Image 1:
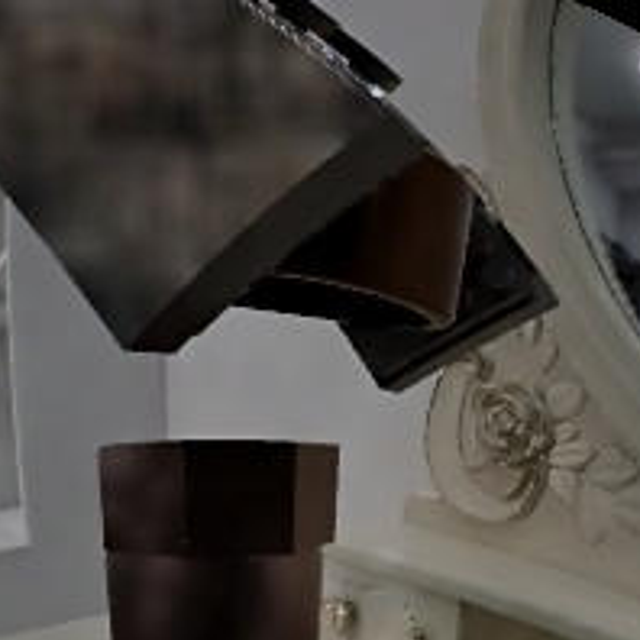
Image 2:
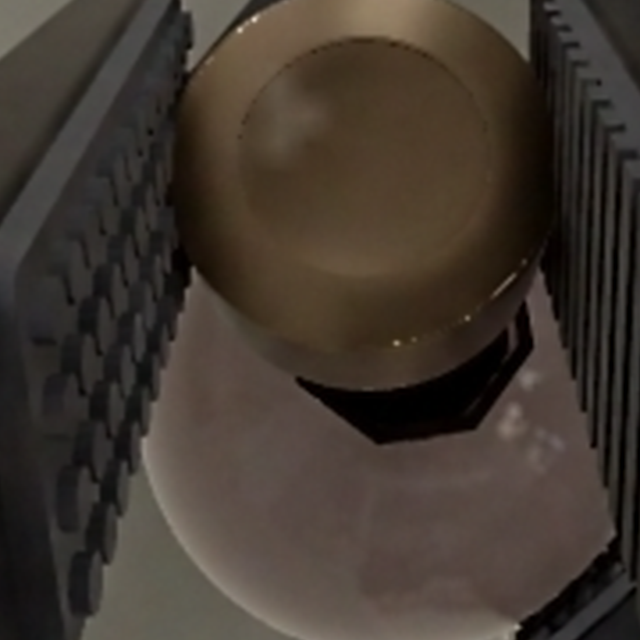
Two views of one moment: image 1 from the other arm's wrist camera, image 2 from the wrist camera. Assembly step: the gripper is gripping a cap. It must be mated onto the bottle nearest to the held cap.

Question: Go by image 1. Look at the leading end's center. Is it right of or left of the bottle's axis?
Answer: Right

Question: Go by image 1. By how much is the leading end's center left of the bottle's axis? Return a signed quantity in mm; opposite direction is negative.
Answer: -7.3

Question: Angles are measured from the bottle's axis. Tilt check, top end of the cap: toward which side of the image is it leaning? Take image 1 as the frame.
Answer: Right

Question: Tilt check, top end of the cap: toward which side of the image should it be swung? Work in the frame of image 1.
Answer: Left

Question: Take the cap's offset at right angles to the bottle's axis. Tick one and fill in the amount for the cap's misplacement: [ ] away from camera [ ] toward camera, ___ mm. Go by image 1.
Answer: Toward camera, 1.3 mm

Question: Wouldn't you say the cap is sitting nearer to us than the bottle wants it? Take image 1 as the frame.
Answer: Yes

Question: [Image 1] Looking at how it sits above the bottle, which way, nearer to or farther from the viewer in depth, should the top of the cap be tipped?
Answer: Away from the viewer

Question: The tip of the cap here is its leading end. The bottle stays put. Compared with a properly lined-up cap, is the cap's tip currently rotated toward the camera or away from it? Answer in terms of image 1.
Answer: The tip is rotated 5° away from the camera.
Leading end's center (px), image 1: [291, 299]
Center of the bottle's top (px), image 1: [213, 439]
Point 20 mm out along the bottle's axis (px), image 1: [211, 249]
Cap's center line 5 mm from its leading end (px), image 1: [298, 252]
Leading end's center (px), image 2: [369, 218]
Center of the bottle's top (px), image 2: [409, 315]
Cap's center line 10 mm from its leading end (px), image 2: [365, 176]
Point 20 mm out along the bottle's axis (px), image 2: [412, 287]
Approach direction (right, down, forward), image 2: [-0.01, 0.22, 0.98]
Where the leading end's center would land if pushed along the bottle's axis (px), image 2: [372, 246]
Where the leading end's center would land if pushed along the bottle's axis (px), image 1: [290, 440]

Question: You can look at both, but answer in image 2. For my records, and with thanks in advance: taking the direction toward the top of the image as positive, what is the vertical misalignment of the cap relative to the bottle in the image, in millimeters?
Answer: +6.5 mm

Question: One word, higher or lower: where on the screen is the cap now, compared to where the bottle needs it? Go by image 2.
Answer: higher

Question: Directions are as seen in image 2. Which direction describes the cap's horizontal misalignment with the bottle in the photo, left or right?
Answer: Left

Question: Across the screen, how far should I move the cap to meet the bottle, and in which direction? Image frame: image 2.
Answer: 3.5 mm to the right
